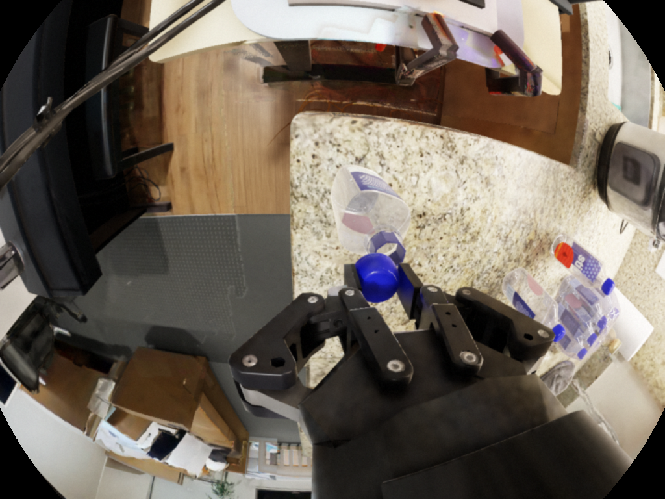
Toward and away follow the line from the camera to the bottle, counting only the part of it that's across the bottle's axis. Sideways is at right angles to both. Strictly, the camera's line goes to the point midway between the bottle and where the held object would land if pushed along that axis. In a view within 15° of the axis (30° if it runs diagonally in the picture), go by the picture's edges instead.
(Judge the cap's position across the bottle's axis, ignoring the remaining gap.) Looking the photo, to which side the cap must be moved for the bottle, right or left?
Right
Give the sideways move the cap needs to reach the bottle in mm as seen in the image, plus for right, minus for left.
+15.3 mm
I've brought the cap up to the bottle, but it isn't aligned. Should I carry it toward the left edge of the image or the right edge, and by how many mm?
The right edge, 15.3 mm
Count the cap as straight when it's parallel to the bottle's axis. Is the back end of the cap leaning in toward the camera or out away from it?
toward
